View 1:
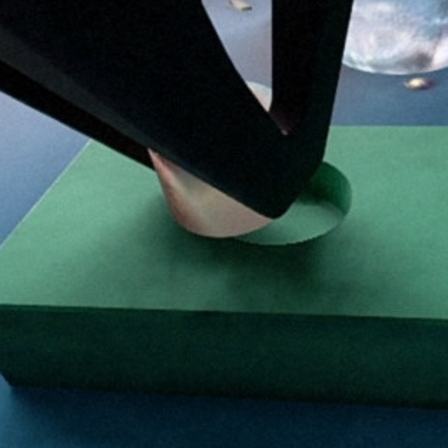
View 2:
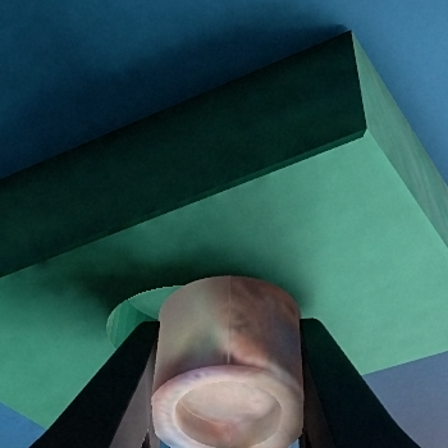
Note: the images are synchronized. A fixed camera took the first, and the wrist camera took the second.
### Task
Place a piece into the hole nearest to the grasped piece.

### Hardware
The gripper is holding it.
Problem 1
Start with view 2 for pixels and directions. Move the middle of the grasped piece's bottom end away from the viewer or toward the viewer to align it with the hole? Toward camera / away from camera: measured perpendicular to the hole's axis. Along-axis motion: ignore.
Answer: Away
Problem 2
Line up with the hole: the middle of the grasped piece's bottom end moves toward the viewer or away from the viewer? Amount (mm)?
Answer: Away, 6.0 mm
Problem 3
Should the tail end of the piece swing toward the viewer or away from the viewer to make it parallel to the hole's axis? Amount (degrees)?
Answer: Away, 5°
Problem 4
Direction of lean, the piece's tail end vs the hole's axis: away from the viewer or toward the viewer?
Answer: Toward
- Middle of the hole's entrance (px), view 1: (277, 193)
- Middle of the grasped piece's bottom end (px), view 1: (230, 193)
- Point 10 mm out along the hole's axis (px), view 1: (273, 143)
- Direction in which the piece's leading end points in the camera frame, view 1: [0.08, 0.72, 0.69]
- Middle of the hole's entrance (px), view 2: (193, 334)
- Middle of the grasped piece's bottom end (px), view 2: (230, 321)
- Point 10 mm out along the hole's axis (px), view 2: (188, 398)
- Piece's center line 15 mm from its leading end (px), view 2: (227, 418)
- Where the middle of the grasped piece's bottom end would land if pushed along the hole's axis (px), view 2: (230, 315)
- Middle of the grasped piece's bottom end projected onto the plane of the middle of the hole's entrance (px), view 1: (231, 198)
